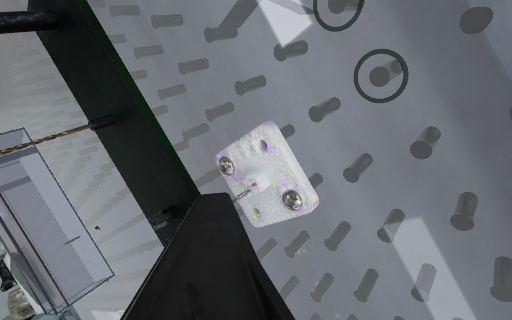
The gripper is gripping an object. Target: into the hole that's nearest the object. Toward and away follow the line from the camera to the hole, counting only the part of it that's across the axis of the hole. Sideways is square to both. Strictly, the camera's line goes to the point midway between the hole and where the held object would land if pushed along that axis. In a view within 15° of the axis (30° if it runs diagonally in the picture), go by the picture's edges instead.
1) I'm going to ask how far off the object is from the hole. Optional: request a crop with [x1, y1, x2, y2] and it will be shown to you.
[220, 140, 320, 240]
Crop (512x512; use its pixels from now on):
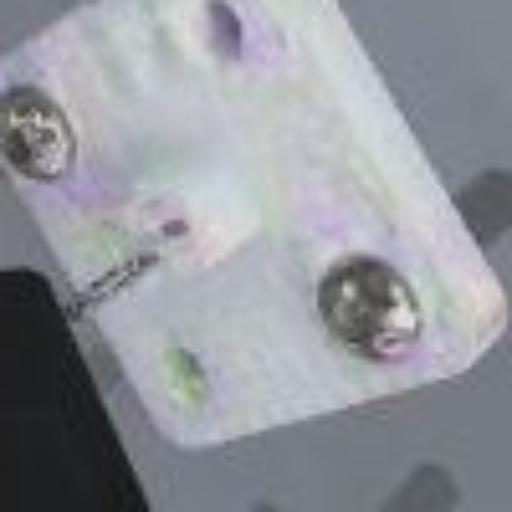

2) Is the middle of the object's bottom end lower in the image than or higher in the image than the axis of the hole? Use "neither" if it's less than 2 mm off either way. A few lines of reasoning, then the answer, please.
Leading end at [148, 257], hole at [150, 245]
Gap along the axis ≈ 0.9 mm
Pushed straight in, it lands at [155, 253]
Its miss has a component of 8.6 px toward the bottom of the picture
Scale that way ≈ 12.36 px/mm
Offset = 8.6 / 12.36 = 0.7 mm
=> neither

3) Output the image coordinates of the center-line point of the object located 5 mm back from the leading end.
[108, 285]

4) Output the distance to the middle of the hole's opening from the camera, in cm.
12.8 cm

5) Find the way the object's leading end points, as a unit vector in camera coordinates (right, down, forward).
[0.61, -0.37, 0.70]

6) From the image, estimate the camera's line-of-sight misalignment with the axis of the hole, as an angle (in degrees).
50

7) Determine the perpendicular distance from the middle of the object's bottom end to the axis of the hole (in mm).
0.7
